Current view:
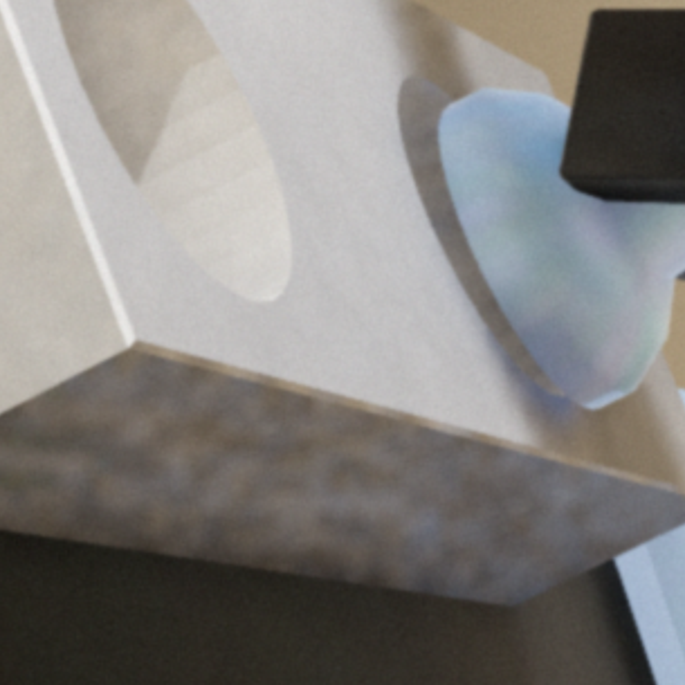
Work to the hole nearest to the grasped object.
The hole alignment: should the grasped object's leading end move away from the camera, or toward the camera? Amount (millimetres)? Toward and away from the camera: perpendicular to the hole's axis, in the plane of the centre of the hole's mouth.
away, 1.1 mm

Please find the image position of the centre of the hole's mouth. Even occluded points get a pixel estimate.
[490, 235]

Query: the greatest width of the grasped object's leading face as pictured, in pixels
336 px

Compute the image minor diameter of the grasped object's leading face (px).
88 px

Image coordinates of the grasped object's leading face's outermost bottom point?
[601, 407]

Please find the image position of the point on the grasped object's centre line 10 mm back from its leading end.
[609, 214]

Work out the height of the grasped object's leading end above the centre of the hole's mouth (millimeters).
2.7 mm

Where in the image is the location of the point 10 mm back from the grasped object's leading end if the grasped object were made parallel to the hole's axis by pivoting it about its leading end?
[609, 214]

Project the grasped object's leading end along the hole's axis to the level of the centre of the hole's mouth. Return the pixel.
[503, 267]
